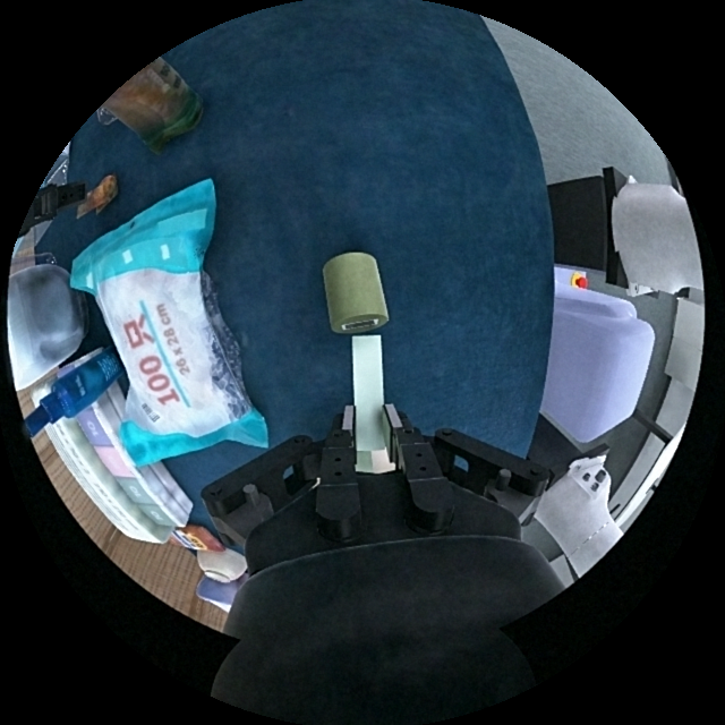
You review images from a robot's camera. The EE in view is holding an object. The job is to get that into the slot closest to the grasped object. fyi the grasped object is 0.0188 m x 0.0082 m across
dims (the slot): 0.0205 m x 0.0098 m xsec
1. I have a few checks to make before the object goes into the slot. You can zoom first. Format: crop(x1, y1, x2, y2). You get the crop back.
crop(300, 280, 450, 430)
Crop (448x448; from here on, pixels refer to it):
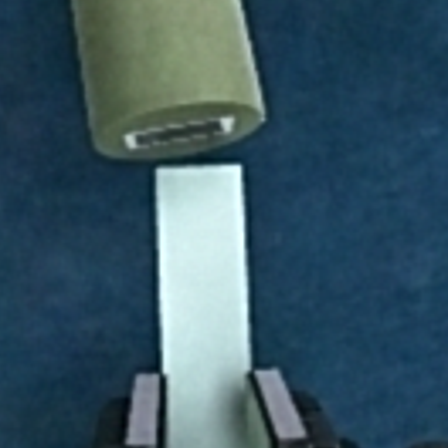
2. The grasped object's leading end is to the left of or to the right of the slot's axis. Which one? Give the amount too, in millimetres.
right, 3 mm
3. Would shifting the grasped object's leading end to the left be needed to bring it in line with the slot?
yes
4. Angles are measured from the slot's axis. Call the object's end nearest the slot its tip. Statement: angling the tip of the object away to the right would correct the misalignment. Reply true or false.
false
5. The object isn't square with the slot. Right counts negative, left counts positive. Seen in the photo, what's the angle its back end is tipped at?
7.8°
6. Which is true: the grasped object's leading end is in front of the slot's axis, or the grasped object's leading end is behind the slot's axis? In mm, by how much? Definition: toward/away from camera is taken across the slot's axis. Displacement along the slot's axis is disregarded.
Hard to tell from this view: somewhere between 2 mm behind and 14 mm behind. A closer look or another angle would help.
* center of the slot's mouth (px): (179, 133)
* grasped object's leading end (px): (197, 171)
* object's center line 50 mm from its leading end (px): (206, 390)
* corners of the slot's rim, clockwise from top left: (133, 134), (224, 118), (223, 132), (136, 146)
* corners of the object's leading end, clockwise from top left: (156, 168), (240, 165), (237, 174), (156, 176)
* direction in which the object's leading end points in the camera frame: [-0.04, -0.99, 0.14]
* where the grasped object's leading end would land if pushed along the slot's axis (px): (191, 136)
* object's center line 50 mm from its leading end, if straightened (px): (237, 387)
